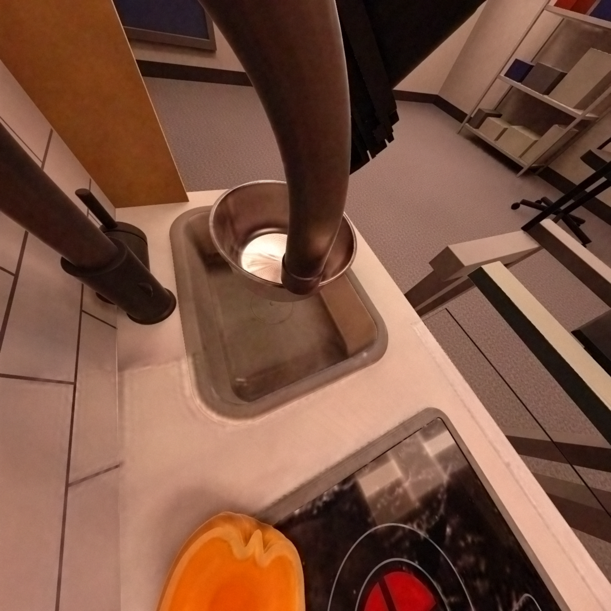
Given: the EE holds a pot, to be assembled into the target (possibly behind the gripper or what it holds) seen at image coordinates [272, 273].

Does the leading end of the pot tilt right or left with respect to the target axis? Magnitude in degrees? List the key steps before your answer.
Leading end at (282, 262)
30 mm back along its center line: (286, 241)
If it were straight, that would be at (284, 240)
The difference has a component of 2.1 px right
At about 1.11 px/mm, that's 2.1 / 1.11 = 1.9 mm
Its rear end leans asin(1.9 / 30) = 4° that way, so its leading end points left
Final answer: 4° left

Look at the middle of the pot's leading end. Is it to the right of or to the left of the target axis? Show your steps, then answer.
Leading end at (282, 262), target at (272, 273)
Gap along the axis ≈ 10.1 mm
Pushed straight in, it lands at (281, 268)
Its miss has a component of 8.5 px right
Scale that way ≈ 0.94 px/mm
Offset = 8.5 / 0.94 = 9.0 mm
Final answer: right

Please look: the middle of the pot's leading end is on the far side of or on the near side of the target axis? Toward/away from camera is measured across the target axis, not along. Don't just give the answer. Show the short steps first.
Leading end at (282, 262), target at (272, 273)
Gap along the axis ≈ 10.1 mm
Pushed straight in, it lands at (281, 268)
Its miss has a component of 6.3 px to the far side
Scale that way ≈ 0.74 px/mm
Offset = 6.3 / 0.74 = 8.5 mm
Final answer: far side
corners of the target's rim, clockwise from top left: (173, 214), (301, 200), (389, 344), (214, 422)
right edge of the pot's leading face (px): (323, 267)
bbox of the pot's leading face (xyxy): [236, 230, 323, 300]
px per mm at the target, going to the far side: 0.8
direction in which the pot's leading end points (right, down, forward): [-0.23, 0.43, 0.87]
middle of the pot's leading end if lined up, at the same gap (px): (272, 267)
